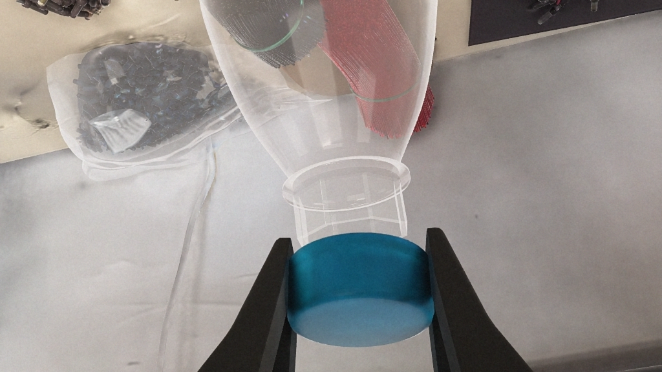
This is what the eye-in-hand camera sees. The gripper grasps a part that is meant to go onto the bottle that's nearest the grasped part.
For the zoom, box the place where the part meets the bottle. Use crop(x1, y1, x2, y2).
crop(240, 122, 490, 372)
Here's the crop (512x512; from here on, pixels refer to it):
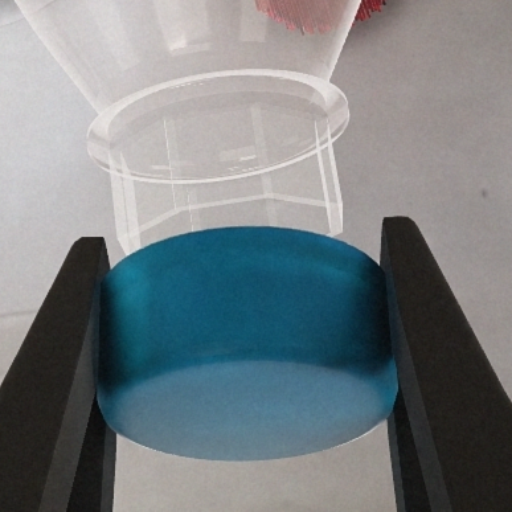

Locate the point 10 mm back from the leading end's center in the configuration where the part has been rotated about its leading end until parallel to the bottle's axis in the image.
x=255, y=382

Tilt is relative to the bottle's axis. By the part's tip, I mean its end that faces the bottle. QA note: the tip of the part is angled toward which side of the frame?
Right

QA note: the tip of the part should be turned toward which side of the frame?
Left

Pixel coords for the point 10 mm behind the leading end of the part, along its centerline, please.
x=246, y=377

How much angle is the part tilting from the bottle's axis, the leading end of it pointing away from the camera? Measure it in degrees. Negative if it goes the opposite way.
11.2

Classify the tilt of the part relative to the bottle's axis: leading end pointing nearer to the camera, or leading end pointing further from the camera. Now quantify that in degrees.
further, 11.2°

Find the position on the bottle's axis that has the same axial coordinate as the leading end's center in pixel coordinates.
x=241, y=294

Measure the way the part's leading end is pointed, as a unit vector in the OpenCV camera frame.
[-0.02, -0.84, 0.54]

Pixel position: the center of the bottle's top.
x=232, y=235

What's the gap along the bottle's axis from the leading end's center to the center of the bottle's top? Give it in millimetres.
7 mm

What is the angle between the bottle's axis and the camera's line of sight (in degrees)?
72.6°

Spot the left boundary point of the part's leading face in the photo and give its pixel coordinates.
x=99, y=302

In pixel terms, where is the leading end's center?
x=242, y=294

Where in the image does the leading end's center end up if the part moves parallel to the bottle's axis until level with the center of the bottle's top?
x=234, y=235
